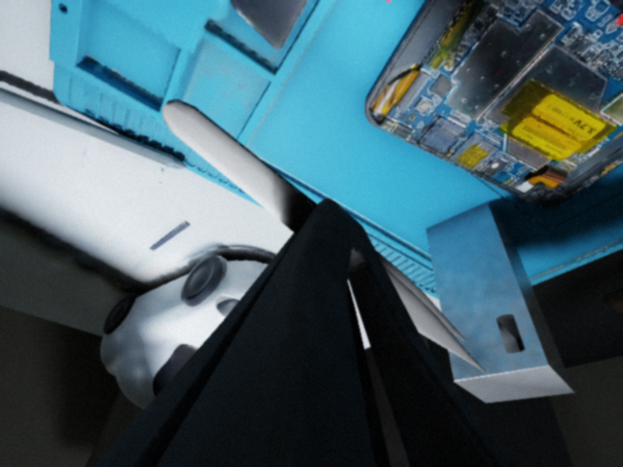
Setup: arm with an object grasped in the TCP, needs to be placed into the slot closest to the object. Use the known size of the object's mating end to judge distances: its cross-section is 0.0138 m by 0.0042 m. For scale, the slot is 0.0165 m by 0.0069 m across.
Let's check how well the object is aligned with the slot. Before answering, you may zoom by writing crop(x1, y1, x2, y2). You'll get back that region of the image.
crop(370, 257, 580, 467)
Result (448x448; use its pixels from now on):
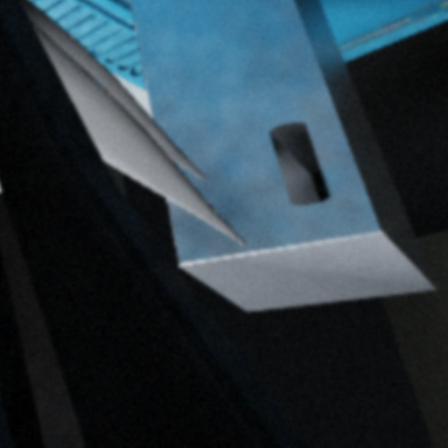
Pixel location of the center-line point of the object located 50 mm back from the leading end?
x=83, y=97
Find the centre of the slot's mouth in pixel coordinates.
x=298, y=162
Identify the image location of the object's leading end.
x=226, y=211
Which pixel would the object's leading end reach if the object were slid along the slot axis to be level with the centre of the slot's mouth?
x=252, y=233
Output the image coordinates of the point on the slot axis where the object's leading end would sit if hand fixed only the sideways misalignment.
x=273, y=137
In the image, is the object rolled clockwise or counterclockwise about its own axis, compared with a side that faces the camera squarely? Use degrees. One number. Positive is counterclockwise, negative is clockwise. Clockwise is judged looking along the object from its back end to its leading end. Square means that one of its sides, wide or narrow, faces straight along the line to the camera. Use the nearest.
-21
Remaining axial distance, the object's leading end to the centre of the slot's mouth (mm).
12.1 mm
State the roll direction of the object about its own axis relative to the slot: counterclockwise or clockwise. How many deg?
Counterclockwise, 18 degrees
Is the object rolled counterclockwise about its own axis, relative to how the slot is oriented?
Yes
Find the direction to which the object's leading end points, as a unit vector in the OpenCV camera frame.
[0.68, 0.53, 0.52]
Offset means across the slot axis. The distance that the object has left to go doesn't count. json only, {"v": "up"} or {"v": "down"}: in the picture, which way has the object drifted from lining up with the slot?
{"v": "down"}
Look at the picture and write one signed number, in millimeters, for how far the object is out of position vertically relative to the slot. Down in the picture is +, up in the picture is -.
+10.1 mm
